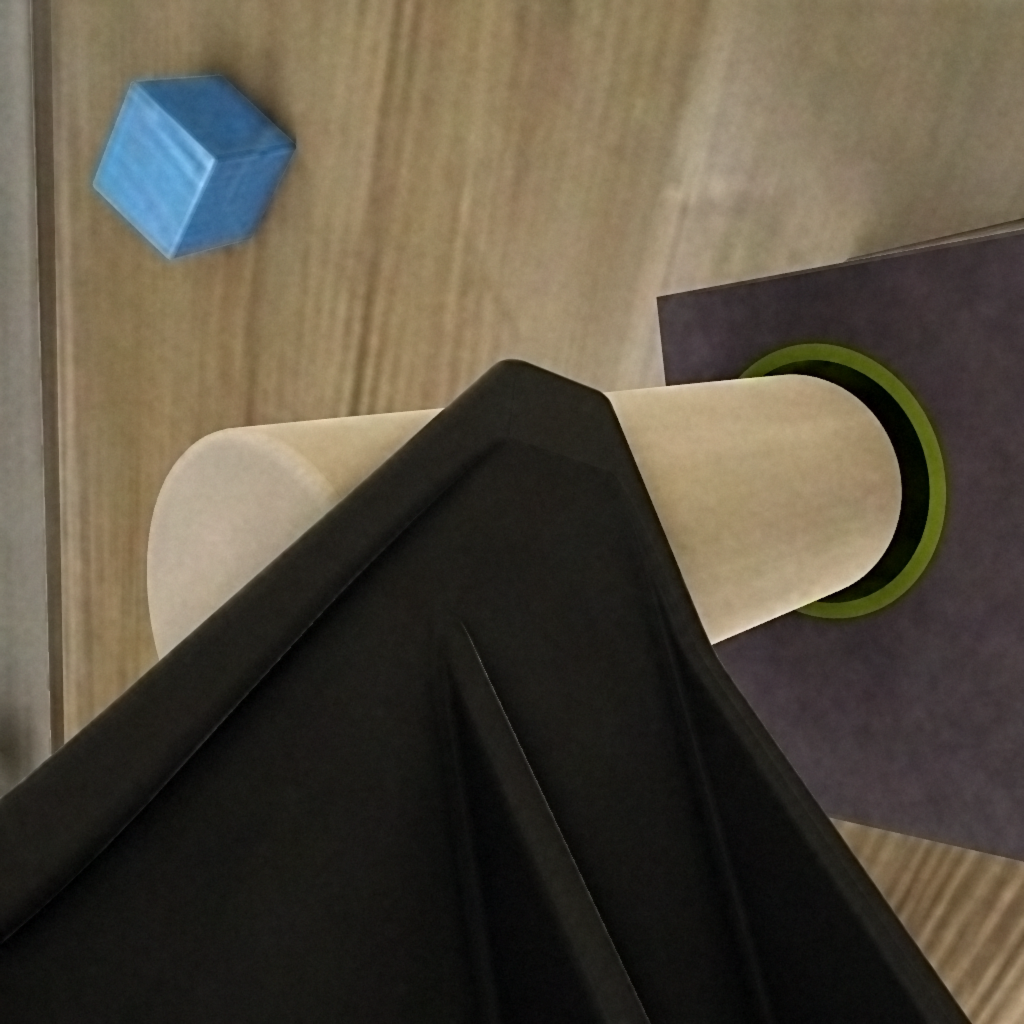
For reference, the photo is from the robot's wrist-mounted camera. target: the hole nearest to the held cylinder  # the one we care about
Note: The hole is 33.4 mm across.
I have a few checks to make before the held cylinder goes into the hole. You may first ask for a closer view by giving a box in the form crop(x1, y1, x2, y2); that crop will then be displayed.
crop(514, 240, 1024, 750)
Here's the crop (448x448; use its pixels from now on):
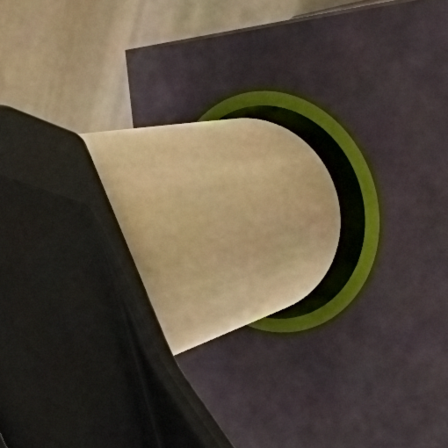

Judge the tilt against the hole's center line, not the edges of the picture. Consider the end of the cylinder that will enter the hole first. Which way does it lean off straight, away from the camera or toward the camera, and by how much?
Away from the camera, 6°

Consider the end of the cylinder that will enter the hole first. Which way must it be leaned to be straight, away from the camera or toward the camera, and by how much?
Toward the camera, 6°

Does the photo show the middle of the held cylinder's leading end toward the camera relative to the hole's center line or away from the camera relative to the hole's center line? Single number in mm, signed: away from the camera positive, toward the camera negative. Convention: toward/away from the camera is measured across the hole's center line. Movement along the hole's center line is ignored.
0.2

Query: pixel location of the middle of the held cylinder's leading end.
(248, 215)

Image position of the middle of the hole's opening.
(264, 213)

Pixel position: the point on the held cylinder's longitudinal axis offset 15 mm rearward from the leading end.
(198, 228)

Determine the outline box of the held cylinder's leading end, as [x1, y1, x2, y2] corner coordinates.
[165, 117, 343, 311]

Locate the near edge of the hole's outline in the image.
(362, 187)

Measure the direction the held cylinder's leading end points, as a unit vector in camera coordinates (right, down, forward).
[0.66, -0.14, 0.74]

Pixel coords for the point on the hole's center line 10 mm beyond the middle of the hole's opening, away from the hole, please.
(227, 223)

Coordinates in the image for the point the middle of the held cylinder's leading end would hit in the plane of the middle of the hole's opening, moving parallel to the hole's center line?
(263, 212)

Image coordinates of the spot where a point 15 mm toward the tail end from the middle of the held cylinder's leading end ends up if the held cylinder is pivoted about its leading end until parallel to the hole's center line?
(189, 231)
